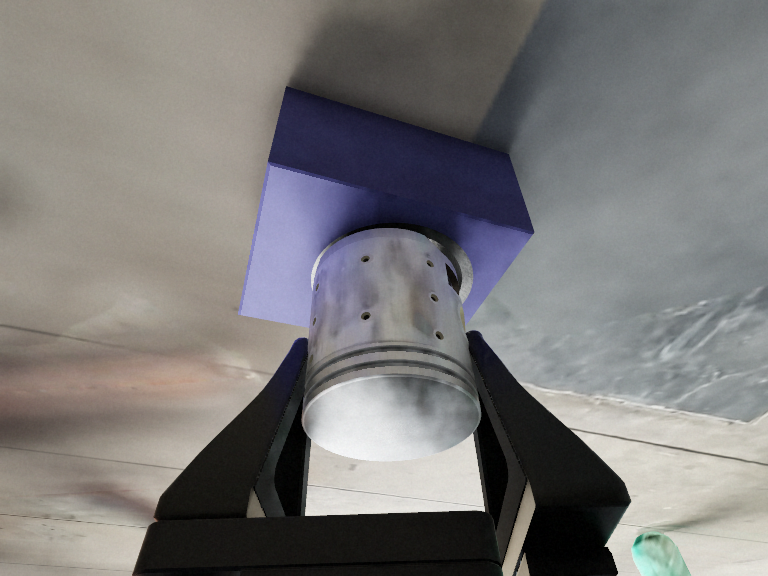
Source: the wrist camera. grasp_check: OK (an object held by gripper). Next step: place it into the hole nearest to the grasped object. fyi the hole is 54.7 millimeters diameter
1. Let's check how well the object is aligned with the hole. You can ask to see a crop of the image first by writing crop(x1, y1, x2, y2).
crop(250, 110, 600, 460)
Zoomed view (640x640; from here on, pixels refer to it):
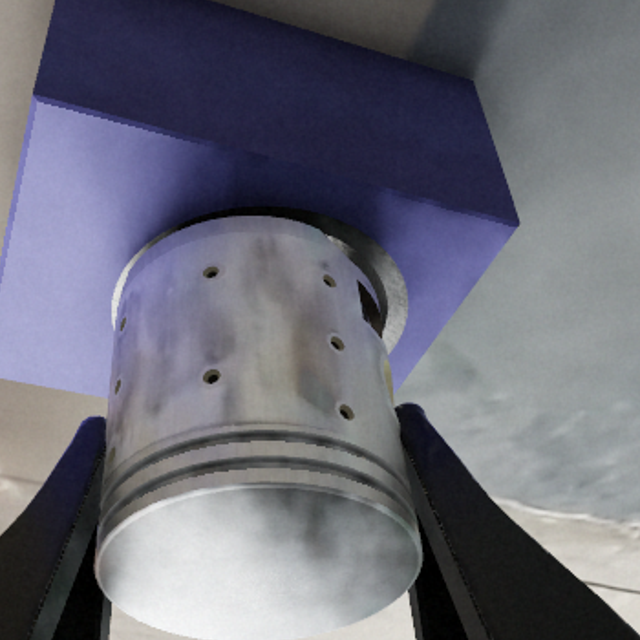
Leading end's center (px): [247, 314]
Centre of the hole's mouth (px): [259, 319]
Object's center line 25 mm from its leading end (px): [251, 411]
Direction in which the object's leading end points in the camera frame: [-0.03, -0.74, 0.68]
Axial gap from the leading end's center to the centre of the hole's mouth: 3.8 mm
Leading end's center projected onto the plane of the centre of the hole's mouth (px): [247, 301]
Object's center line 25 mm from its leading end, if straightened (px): [250, 411]
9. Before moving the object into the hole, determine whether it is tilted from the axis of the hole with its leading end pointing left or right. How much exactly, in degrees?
1° left
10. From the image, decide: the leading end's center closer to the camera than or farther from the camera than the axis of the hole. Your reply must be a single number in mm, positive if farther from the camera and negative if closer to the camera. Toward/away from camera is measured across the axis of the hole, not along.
-5.6
